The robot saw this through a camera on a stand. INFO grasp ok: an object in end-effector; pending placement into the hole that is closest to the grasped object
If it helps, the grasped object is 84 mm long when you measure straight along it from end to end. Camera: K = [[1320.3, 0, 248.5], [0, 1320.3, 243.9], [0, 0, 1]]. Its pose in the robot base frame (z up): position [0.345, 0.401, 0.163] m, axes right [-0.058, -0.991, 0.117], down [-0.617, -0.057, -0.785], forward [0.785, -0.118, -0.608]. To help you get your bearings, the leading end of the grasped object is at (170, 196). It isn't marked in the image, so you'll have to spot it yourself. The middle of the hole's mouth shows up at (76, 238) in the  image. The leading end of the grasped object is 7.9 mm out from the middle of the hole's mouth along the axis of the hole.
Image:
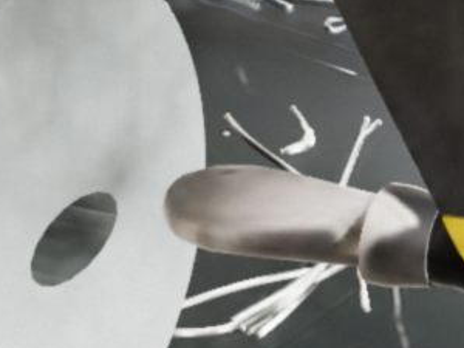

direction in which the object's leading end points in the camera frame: [-0.90, -0.17, 0.41]
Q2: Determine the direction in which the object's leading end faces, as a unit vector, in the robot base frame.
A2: [0.48, 0.85, -0.22]
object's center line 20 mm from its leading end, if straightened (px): (321, 226)
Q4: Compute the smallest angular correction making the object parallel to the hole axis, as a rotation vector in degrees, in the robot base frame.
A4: [1, -1, 0]
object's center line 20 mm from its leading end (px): (321, 223)
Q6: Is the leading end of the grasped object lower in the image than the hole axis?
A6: no
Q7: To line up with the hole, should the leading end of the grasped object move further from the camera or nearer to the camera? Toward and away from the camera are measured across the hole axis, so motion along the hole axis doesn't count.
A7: nearer
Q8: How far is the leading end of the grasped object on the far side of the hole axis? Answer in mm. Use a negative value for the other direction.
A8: 7
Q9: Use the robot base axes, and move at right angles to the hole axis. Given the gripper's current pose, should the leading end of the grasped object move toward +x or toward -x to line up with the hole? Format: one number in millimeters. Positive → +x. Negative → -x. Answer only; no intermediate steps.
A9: -9
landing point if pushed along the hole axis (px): (115, 185)
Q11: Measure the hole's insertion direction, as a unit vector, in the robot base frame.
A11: [0.49, 0.85, -0.21]
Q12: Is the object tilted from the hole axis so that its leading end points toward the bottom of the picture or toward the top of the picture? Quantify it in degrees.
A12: down, 1°
